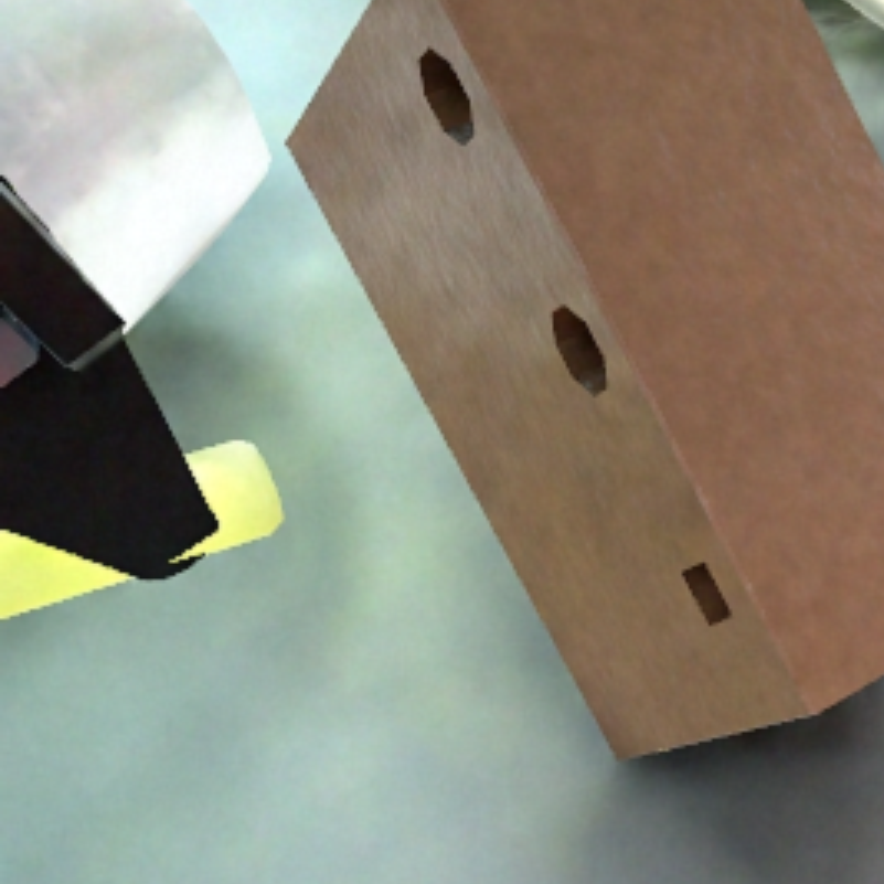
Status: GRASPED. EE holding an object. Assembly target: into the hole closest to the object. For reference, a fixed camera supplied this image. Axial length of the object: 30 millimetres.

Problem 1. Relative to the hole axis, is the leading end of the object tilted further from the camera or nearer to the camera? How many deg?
5° further
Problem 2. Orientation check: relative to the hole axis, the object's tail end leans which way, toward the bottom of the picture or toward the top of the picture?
up
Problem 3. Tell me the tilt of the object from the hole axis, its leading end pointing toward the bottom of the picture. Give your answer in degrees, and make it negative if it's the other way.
6
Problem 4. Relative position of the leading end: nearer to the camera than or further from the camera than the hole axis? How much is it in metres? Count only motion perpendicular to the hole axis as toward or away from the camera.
0.0001 m nearer
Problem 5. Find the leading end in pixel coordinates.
[271, 482]
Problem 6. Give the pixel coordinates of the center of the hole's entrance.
[579, 350]
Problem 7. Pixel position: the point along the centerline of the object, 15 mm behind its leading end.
[100, 533]
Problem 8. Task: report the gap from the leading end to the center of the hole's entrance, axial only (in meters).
0.0321
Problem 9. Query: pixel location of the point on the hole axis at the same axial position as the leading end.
[271, 482]
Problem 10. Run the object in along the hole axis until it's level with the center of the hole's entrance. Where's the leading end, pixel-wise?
[579, 350]
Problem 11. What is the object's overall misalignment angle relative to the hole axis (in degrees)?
8
